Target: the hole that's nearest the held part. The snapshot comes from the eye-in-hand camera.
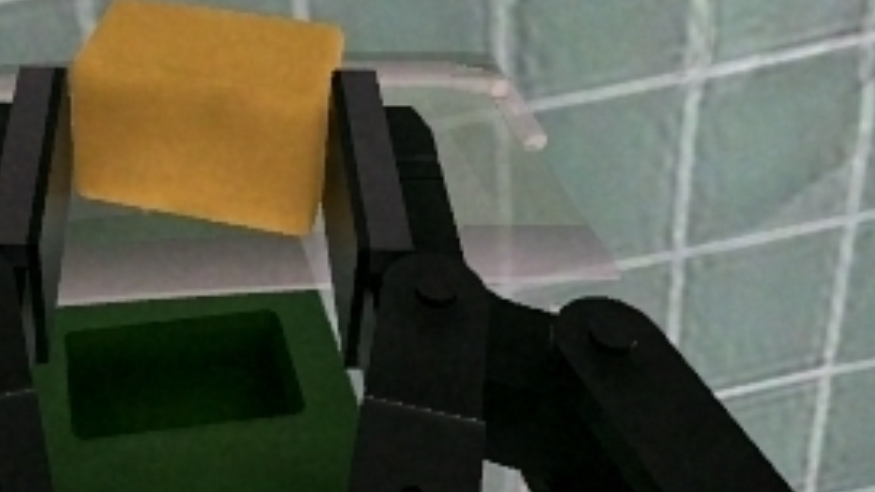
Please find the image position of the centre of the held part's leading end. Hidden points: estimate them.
(207, 176)

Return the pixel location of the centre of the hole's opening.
(180, 370)

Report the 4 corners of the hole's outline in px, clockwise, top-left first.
(62, 332), (276, 308), (308, 412), (72, 441)

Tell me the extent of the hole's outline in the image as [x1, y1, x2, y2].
[62, 308, 308, 441]

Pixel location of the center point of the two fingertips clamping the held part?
(196, 140)

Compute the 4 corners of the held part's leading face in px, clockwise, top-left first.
(118, 118), (335, 154), (310, 243), (72, 200)

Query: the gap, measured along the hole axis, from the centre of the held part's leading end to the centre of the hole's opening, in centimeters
3.53

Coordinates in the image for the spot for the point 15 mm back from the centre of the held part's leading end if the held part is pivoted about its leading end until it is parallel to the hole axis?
(206, 95)

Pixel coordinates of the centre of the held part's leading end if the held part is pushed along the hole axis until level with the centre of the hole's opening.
(209, 347)

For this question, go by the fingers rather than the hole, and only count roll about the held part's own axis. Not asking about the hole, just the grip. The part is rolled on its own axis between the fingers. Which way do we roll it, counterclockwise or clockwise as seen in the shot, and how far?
Counterclockwise, 14.8°

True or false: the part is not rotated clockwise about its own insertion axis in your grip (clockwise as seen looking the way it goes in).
False

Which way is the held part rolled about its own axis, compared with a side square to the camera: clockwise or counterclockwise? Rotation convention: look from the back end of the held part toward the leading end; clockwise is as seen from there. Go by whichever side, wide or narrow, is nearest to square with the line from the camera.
clockwise

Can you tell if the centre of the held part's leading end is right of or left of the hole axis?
right

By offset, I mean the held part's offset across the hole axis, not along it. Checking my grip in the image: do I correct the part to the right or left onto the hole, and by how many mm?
Left, 4.8 mm

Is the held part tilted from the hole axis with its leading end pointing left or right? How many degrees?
1.3° left

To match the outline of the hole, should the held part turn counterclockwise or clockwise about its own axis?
counterclockwise

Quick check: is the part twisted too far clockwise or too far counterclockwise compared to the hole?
clockwise

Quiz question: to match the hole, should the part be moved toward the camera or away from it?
Toward it

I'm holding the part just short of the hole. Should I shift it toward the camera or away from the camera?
I should shift it toward the camera.
